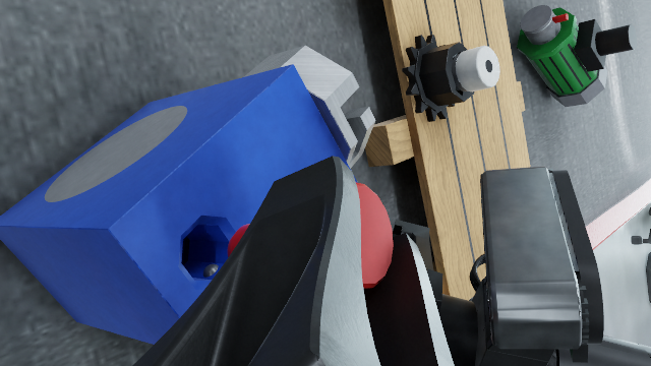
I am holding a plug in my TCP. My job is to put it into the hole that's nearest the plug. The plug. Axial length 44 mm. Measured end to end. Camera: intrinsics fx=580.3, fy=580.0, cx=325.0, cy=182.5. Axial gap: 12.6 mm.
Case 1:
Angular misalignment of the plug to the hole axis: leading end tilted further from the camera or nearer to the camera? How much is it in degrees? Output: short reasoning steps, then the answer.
If it were straight, the plug would be seen about 38° from end-on
It's seen about 43° from end-on
Its rear end leans 43 - 38 = 5° further from the camera, so its leading end points nearer to the camera
So: 5° nearer
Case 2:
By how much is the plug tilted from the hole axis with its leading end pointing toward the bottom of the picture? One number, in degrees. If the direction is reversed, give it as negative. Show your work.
Leading end at (242, 253)
30 mm back along its center line: (322, 240)
If it were straight, that would be at (315, 257)
The difference has a component of 16.7 px toward the top of the picture
At about 3.9 px/mm, that's 16.7 / 3.9 = 4.3 mm
Its rear end leans asin(4.3 / 30) = 8° that way, so its leading end points toward the bottom of the picture
So: 8
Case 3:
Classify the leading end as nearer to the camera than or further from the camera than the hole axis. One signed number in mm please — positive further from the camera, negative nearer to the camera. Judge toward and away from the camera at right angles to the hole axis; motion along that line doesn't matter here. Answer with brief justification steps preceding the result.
Leading end at (242, 253), hole at (211, 252)
Gap along the axis ≈ 12.6 mm
Pushed straight in, it lands at (217, 251)
Its miss has a component of 6.1 px further from the camera
Scale that way ≈ 2.73 px/mm
Offset = 6.1 / 2.73 = 2.2 mm
So: 2.2
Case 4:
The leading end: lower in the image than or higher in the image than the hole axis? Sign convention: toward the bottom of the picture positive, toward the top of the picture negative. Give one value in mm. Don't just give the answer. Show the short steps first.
Leading end at (242, 253), hole at (211, 252)
Gap along the axis ≈ 12.6 mm
Pushed straight in, it lands at (217, 251)
Its miss has a component of 1.2 px toward the top of the picture
Scale that way ≈ 3.31 px/mm
Offset = 1.2 / 3.31 = 0.4 mm
So: -0.4
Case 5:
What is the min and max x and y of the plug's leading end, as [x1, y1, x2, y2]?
[225, 230, 259, 276]
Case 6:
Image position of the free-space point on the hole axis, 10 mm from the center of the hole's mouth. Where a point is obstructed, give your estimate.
(231, 253)
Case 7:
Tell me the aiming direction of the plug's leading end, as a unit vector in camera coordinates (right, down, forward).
[-0.77, 0.18, 0.61]
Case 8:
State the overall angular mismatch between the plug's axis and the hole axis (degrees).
10
